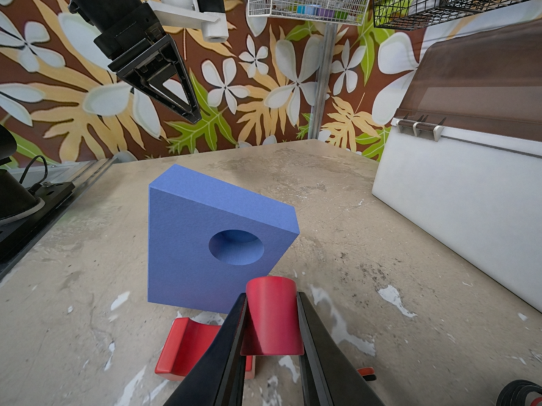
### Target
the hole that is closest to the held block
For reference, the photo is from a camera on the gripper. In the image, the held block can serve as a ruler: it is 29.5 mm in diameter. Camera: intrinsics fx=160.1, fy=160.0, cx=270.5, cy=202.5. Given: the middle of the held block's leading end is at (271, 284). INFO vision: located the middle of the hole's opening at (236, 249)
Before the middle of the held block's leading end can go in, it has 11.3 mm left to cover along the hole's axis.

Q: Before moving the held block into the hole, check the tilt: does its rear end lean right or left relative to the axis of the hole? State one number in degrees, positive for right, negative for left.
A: 0.6
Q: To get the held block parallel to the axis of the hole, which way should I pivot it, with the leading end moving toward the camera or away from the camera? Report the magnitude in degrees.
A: away, 10.8°
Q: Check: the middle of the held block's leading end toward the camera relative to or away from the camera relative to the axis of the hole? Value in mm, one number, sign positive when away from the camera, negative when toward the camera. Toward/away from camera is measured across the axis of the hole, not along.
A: 16.4
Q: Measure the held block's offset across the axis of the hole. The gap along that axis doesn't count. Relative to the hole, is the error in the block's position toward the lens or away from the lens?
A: Away from the lens
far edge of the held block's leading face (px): (269, 291)
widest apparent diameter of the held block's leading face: 50 px
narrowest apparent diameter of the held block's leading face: 16 px
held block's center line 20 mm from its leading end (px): (271, 327)
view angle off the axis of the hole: 52.2°
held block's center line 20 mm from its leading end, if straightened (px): (272, 325)
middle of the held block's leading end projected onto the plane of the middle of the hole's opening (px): (271, 267)
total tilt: 10.8°
